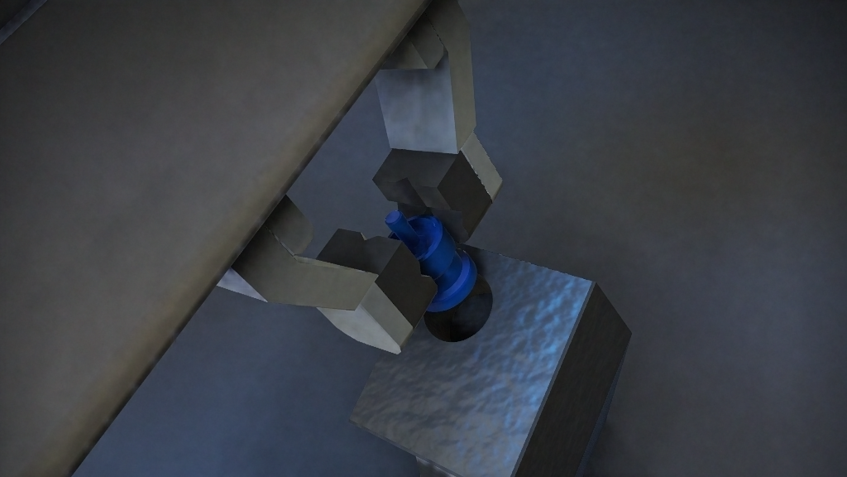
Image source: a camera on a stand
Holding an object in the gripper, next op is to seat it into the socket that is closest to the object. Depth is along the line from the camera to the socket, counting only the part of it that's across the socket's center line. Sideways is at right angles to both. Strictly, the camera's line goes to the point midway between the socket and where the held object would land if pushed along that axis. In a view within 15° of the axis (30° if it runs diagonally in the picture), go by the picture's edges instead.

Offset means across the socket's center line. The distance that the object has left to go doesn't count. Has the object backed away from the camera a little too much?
Yes
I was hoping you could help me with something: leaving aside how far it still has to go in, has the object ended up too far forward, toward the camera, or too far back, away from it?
back
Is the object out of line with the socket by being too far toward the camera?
No
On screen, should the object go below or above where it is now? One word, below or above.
below
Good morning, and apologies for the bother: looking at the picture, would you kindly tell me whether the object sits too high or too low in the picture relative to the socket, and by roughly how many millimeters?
Too high, by 2 mm
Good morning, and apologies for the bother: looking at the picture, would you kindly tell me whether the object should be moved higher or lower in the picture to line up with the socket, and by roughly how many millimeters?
Lower, by 2 mm
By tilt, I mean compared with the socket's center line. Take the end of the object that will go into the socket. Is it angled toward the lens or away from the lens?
Toward the lens
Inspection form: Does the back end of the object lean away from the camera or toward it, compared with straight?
The back end leans 12° away from the camera.
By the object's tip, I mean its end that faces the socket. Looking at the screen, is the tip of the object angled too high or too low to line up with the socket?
Too low
